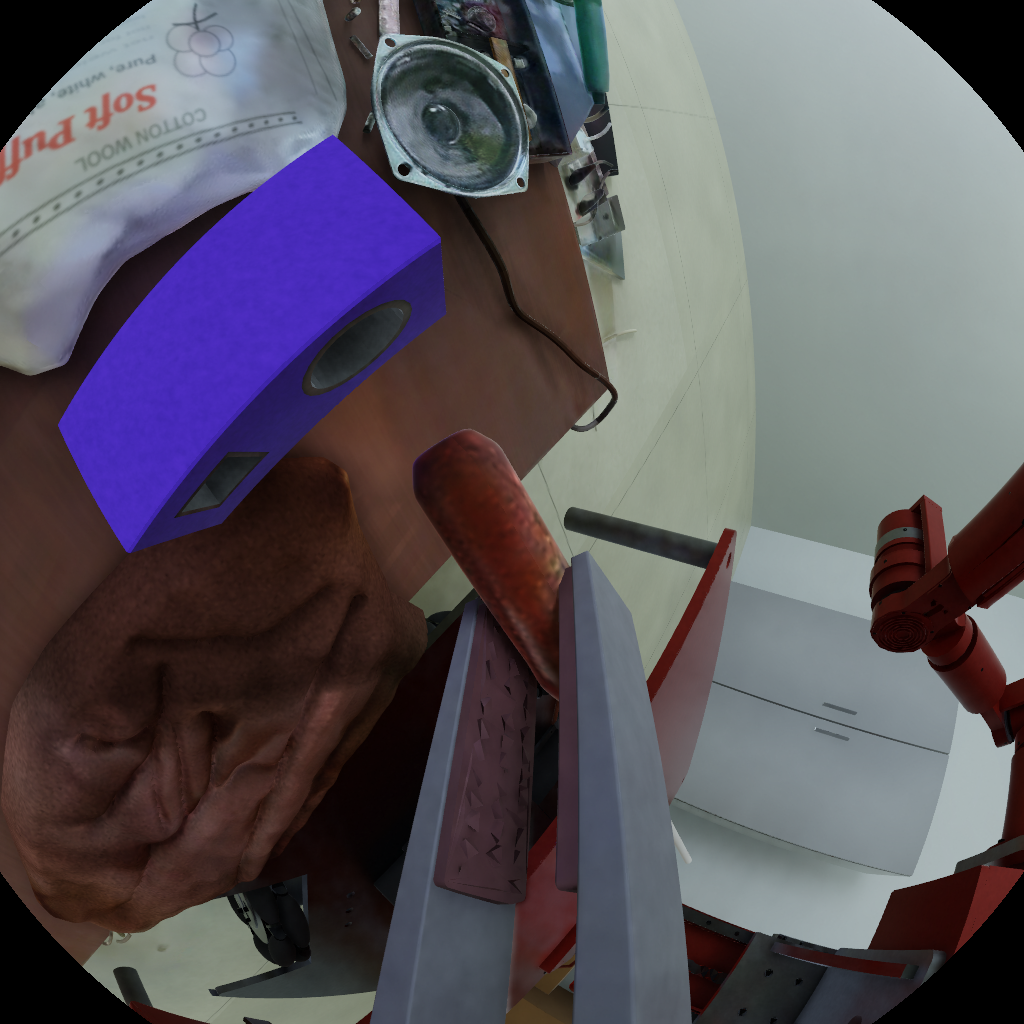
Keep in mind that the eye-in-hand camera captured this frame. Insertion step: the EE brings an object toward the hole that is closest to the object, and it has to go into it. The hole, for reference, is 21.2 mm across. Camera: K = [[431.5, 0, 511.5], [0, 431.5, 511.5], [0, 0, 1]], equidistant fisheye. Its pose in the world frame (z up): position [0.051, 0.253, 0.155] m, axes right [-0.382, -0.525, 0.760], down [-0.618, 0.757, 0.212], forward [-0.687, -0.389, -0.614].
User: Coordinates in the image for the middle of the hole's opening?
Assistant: x=358, y=349
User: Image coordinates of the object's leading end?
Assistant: x=439, y=443
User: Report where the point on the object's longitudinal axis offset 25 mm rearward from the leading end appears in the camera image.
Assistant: x=509, y=558
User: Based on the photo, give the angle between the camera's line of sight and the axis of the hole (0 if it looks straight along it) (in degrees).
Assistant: 70
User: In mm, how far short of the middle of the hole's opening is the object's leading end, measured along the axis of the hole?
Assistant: 23.4 mm
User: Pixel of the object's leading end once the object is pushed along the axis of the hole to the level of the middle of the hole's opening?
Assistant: x=361, y=349
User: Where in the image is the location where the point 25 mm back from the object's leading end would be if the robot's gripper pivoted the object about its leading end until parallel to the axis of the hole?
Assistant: x=526, y=545
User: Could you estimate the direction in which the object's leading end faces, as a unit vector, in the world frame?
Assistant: [0.82, -0.32, -0.47]
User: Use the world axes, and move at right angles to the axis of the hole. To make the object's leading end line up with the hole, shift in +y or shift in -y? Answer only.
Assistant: +y
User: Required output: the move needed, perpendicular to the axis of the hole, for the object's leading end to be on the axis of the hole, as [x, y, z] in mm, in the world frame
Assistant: [0.8, 1.0, 1.0]
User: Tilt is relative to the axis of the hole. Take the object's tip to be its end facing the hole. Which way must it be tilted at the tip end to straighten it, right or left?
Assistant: left
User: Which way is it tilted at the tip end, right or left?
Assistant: right
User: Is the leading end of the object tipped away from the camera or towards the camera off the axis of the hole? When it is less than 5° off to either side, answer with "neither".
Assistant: neither
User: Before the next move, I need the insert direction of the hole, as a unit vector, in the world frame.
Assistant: [0.83, -0.17, -0.54]
